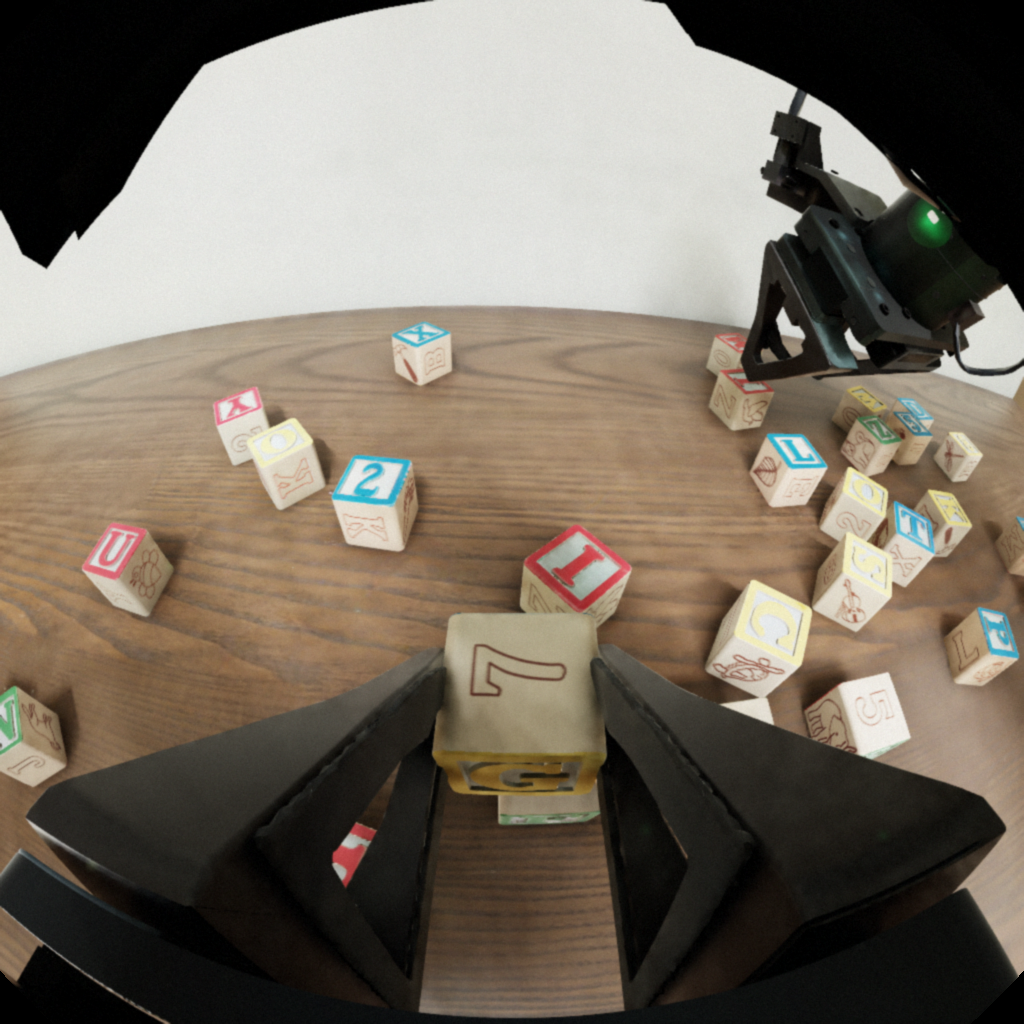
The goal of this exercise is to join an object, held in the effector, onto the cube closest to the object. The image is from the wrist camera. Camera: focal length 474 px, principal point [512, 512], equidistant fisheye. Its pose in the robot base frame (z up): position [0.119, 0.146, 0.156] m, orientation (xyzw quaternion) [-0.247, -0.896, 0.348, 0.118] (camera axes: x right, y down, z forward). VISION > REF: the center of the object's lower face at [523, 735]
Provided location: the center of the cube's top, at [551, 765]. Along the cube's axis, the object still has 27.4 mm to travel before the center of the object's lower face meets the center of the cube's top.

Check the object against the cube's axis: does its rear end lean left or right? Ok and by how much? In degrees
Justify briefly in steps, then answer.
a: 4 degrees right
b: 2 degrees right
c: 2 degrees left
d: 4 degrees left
Leading end at [523, 735]
30 mm back along its center line: [520, 678]
If it were straight, that would be at [532, 690]
The difference has a component of 12.2 px left
At about 5.5 px/mm, that's 12.2 / 5.5 = 2.2 mm
Its rear end leans asin(2.2 / 30) = 4° that way, so its leading end points right
Final answer: d
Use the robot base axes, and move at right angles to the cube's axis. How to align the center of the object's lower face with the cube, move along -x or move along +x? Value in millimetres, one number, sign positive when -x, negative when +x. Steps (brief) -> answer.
Move right ≈ 9.7 mm, along [-0.85, 0.53, 0.00]
Move toward the bottom of the picture ≈ 1.4 mm, along [0.53, 0.85, 0.00]
x: 9.7 × -0.85 + 1.4 × 0.53 = -7.5 mm
Final answer: 7.5
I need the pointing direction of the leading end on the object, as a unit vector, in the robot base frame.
[-0.02, 0.11, -0.99]
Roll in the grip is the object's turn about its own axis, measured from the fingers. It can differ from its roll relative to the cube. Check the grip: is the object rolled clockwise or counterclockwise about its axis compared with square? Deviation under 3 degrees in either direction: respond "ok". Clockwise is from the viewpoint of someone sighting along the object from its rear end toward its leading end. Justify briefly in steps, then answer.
Across its leading end, its midline runs from [460, 734] to [585, 734]
Square in the fingers, that would run from [460, 735] to [585, 733]
So it's rolled about 1° clockwise
Final answer: ok
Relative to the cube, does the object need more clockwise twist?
No.
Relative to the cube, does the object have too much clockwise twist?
Yes.
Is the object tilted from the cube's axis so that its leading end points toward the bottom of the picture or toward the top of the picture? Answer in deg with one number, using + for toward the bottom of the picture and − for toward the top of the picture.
5
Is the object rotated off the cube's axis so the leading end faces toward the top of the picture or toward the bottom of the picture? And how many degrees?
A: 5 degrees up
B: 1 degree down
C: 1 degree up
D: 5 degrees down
D
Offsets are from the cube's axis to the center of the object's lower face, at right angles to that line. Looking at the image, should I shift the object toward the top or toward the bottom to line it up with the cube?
Shift it toward the bottom of the image.
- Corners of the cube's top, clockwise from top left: [500, 717], [595, 715], [604, 811], [501, 816]
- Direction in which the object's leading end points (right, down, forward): [0.04, 0.74, 0.67]
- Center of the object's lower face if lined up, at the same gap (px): [564, 740]
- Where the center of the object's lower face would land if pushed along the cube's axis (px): [517, 760]
